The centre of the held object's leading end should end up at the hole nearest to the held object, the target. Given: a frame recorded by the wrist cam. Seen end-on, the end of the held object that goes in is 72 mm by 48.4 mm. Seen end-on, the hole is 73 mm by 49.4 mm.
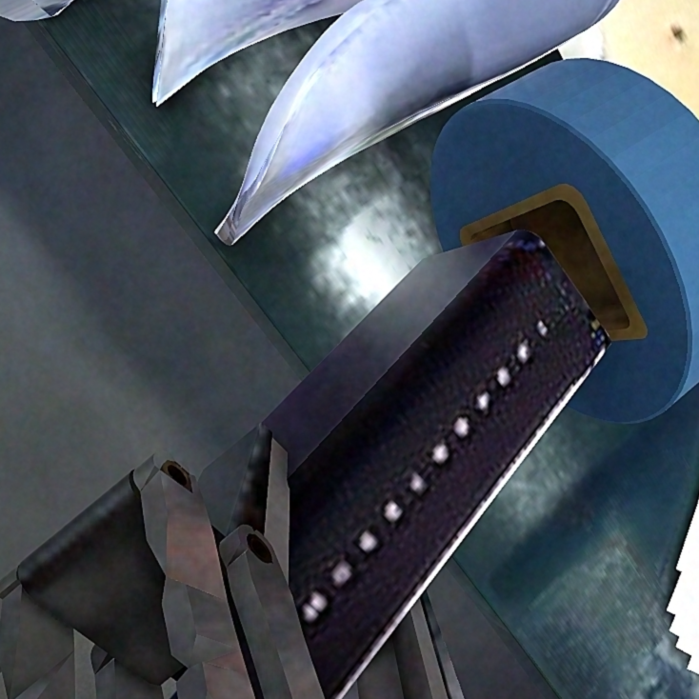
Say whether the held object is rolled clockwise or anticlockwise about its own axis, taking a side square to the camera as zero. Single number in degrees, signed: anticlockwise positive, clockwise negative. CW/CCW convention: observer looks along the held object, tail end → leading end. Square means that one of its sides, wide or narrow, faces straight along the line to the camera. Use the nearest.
-22

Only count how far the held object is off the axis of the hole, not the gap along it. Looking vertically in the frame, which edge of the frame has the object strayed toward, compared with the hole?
The top edge

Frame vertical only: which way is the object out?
Toward the top

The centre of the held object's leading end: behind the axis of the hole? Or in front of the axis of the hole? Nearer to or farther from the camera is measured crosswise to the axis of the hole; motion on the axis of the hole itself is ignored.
In front

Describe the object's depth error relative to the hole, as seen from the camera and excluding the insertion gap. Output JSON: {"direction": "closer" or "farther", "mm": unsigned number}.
{"direction": "closer", "mm": 9.8}
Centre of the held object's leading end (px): x=509, y=295
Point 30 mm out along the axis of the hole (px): x=481, y=317
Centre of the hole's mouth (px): x=540, y=277

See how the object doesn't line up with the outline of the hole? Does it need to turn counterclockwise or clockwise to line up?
counterclockwise

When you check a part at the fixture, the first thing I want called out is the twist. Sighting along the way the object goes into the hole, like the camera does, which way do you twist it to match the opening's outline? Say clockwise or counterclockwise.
counterclockwise
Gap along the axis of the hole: 21.0 mm

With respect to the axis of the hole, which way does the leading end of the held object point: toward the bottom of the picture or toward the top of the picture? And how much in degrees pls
13 deg up

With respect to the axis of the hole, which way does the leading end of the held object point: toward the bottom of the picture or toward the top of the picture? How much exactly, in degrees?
13 deg up
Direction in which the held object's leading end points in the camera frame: [0.61, -0.70, 0.38]
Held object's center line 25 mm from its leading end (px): x=466, y=344
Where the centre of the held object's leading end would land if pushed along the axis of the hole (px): x=551, y=267

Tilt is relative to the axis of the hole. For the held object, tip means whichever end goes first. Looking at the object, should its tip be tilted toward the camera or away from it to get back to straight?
toward
